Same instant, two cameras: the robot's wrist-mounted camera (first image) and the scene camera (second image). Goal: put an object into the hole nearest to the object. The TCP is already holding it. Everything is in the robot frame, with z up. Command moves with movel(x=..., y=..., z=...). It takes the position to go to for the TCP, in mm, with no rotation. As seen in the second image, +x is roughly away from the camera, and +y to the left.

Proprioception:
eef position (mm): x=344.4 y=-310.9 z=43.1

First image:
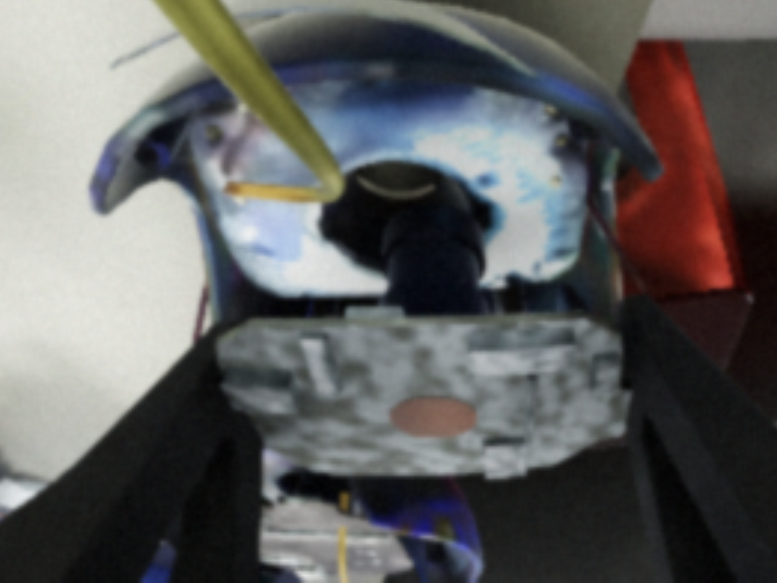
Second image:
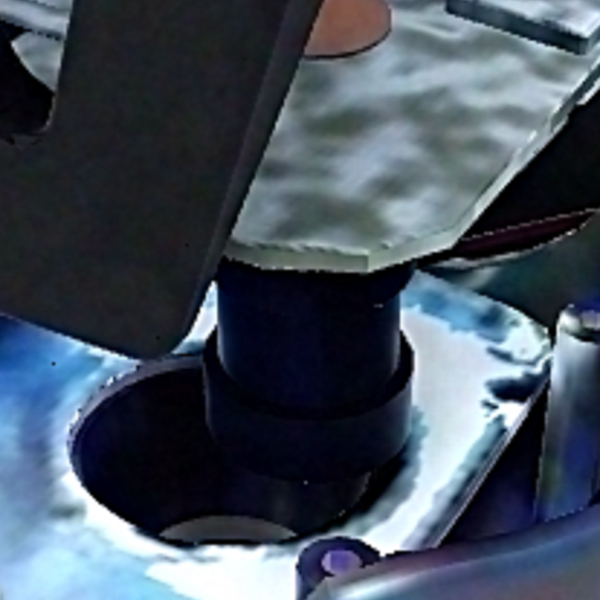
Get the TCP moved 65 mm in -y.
movel(x=344.4, y=-375.9, z=43.1)
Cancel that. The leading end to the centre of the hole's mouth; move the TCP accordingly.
movel(x=341.5, y=-304.5, z=42.8)
